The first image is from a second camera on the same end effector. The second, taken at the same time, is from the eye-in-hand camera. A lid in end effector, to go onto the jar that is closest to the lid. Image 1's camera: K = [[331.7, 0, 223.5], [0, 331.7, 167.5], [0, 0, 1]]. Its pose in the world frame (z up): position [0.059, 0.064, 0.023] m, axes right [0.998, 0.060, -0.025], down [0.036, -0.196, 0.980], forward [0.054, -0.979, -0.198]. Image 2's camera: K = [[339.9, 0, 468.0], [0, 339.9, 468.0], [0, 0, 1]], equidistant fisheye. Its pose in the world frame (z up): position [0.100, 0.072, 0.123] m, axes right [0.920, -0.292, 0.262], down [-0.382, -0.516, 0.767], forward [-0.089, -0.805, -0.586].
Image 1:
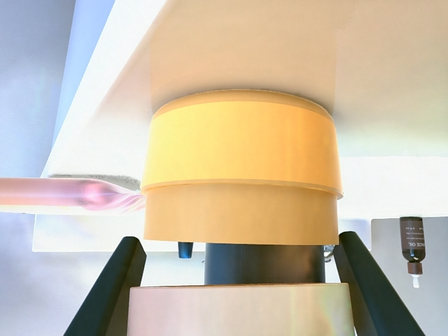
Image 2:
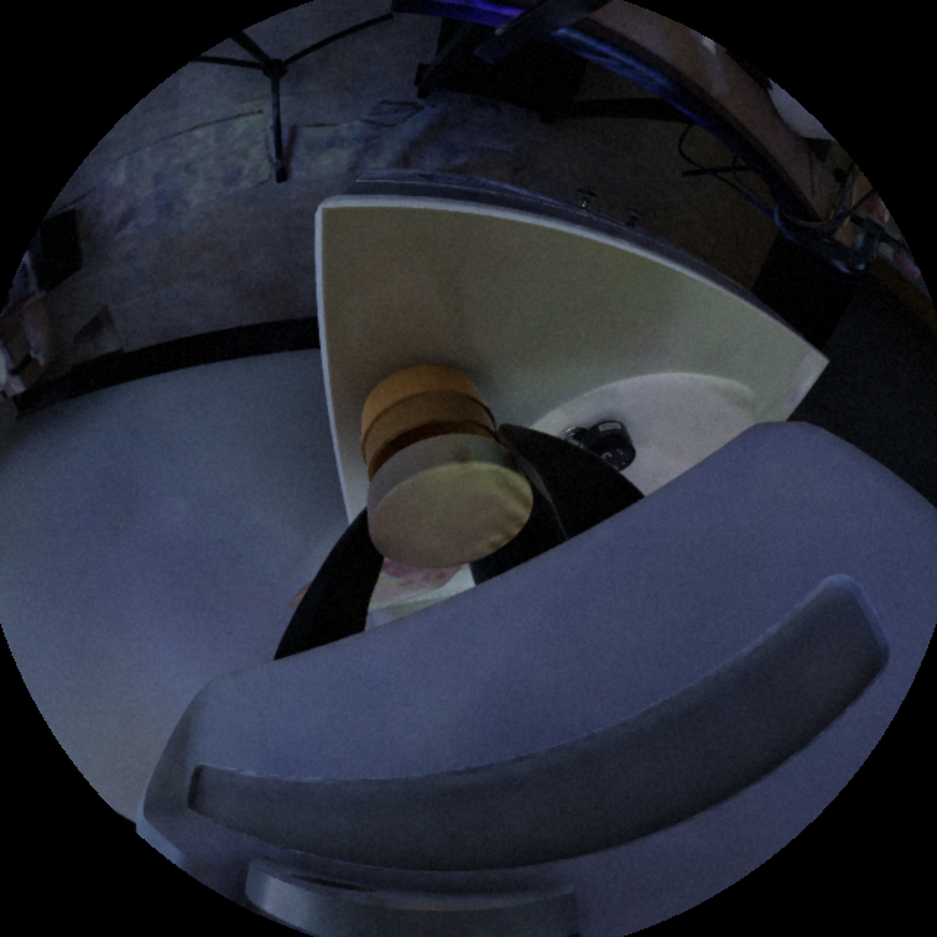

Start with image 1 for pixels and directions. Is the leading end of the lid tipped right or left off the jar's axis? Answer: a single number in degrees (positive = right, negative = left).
-3
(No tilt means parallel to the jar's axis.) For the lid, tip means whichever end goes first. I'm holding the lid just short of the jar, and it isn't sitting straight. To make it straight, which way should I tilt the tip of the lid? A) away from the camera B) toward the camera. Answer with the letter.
B
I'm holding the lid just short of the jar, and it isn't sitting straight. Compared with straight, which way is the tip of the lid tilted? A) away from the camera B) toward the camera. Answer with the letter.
A
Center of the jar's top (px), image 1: (239, 241)
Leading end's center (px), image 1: (238, 284)
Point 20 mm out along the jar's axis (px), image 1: (238, 302)
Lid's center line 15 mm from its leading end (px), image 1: (239, 332)
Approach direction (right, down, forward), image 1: [0.02, -0.98, 0.20]
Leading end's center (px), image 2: (445, 496)
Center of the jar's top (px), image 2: (436, 468)
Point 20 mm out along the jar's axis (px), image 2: (446, 503)
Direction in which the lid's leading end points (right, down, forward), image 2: [-0.25, -0.68, 0.69]
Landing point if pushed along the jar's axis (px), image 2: (439, 471)
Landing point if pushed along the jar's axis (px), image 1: (238, 241)
